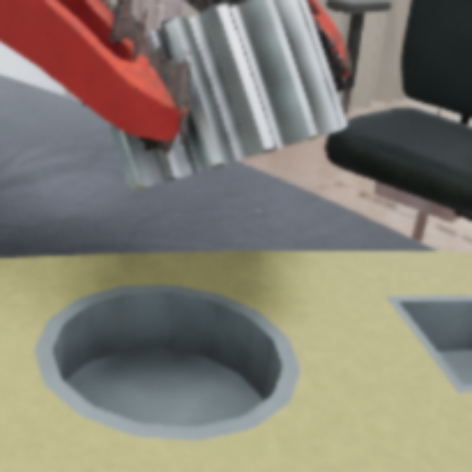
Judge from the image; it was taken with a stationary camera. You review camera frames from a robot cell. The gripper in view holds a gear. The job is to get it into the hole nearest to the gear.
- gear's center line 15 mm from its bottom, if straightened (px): (247, 80)

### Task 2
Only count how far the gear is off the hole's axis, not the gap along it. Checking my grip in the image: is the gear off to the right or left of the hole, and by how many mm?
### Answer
Right, 9.4 mm

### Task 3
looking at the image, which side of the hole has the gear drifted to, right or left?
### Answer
right

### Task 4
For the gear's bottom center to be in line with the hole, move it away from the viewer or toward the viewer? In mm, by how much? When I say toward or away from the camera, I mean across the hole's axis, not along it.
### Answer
13.2 mm toward

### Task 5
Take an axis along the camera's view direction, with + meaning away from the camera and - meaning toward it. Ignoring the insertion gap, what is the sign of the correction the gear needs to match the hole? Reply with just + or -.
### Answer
-
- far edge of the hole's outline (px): (178, 293)

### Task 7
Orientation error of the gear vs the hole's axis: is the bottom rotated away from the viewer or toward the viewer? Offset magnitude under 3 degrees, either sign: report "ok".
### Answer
toward
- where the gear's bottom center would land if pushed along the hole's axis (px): (218, 321)
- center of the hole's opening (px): (168, 351)

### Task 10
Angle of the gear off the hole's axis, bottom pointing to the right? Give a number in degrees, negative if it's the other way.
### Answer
+23

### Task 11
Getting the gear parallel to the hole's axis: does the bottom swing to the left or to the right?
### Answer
left
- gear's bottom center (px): (239, 157)
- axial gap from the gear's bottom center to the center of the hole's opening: 36.4 mm
